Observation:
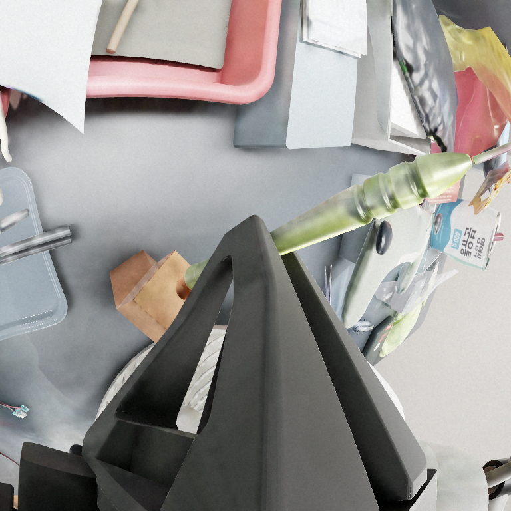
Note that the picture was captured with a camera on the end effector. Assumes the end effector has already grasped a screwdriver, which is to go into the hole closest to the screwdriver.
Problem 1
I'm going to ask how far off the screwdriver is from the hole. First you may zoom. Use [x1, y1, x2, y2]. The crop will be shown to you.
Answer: [140, 240, 240, 340]
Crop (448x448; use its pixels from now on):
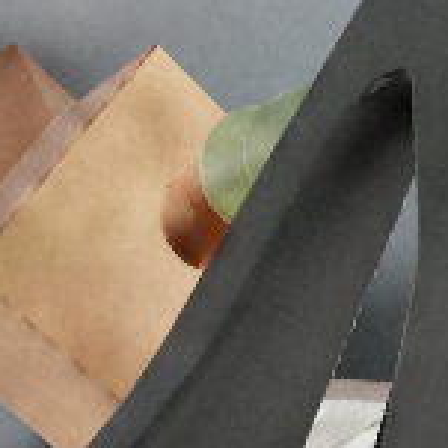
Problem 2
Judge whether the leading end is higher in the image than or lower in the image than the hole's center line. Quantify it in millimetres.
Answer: 2.3 mm higher
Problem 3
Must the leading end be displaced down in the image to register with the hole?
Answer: Yes
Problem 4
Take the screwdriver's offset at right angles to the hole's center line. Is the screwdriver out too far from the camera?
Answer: No
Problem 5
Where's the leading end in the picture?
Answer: [243, 174]
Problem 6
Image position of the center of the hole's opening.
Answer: [210, 215]
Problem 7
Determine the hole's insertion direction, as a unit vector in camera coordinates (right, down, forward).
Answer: [-0.67, 0.30, 0.68]
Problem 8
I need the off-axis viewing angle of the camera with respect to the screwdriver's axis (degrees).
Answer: 34
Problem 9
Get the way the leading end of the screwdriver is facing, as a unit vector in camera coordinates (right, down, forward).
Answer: [-0.69, 0.29, 0.66]
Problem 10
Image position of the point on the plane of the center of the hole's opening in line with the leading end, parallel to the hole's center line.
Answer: [170, 208]
